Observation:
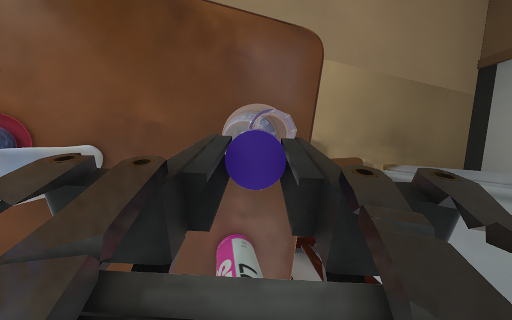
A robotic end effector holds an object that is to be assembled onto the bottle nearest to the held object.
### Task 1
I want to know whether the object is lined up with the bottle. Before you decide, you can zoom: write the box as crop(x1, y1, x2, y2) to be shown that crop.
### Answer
crop(150, 80, 340, 270)
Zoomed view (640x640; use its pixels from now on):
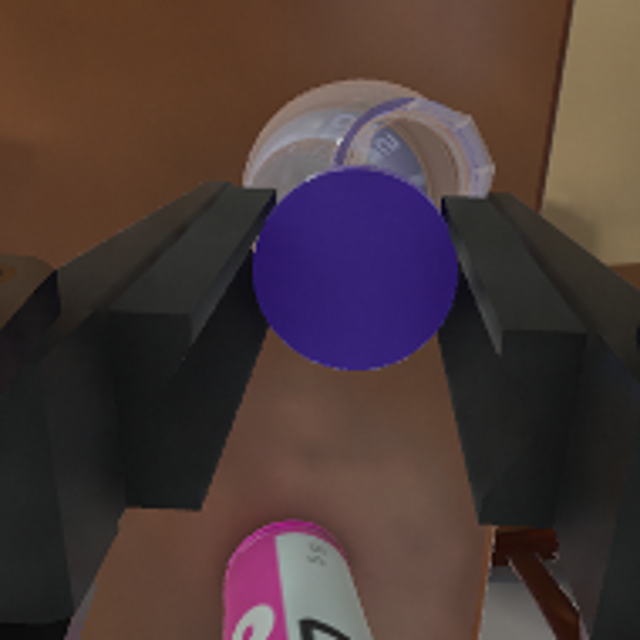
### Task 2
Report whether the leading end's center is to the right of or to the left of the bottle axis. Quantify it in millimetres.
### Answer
left, 14.1 mm
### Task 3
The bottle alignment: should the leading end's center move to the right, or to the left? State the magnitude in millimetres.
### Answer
right, 14.1 mm
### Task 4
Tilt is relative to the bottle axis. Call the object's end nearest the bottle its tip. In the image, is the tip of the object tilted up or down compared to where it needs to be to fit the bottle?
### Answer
up
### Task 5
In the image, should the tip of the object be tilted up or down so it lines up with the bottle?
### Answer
down
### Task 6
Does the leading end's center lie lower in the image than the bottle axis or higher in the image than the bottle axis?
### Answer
lower
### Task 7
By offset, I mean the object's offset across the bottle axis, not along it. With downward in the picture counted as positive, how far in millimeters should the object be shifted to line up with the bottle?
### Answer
-15.8 mm
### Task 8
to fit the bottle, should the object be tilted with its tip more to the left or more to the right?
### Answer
left
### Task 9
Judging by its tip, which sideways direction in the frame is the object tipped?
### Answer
Right
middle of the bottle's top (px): [425, 173]
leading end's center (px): [356, 261]
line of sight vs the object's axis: 10°
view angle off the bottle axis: 18°
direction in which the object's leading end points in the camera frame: [0.02, -0.18, 0.98]
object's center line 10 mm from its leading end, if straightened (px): [368, 263]
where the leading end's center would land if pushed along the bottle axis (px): [349, 259]
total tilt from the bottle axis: 14°
